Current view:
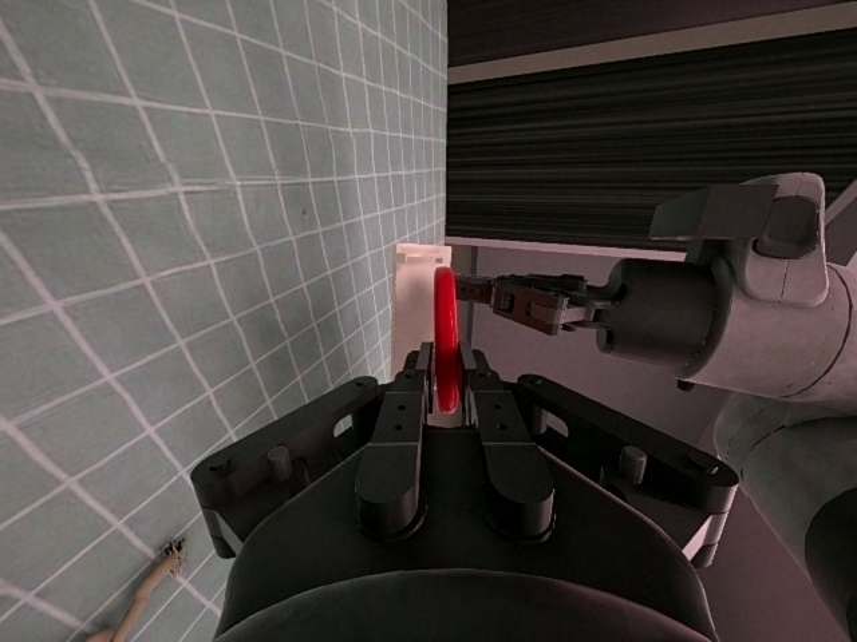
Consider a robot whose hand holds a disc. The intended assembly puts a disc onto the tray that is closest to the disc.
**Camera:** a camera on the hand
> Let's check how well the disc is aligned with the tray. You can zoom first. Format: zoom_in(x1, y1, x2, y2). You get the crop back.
zoom_in(170, 122, 690, 642)
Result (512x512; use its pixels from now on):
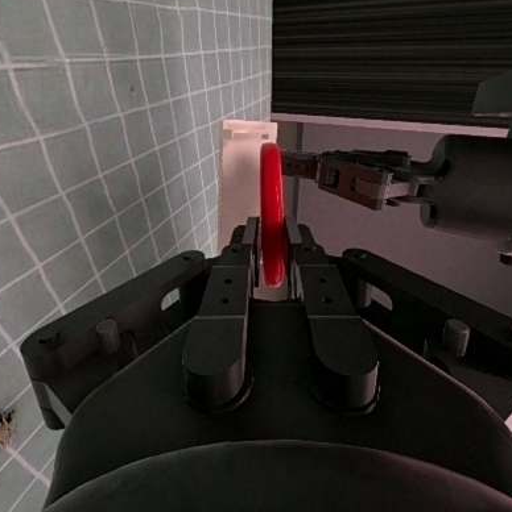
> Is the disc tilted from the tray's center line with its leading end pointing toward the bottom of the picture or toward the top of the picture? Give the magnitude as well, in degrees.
13° down
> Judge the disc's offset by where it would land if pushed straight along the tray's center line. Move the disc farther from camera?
Yes
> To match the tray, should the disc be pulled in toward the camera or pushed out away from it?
Pushed out
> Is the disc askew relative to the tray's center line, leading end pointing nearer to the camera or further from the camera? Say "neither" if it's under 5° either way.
Nearer
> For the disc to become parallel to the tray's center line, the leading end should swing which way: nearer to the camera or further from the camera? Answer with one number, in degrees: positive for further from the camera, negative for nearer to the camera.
18
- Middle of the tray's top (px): [251, 209]
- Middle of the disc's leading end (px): [262, 213]
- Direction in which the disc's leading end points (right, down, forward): [-1.00, 0.02, 0.05]
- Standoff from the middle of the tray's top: 21 mm
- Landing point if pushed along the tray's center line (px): [235, 208]
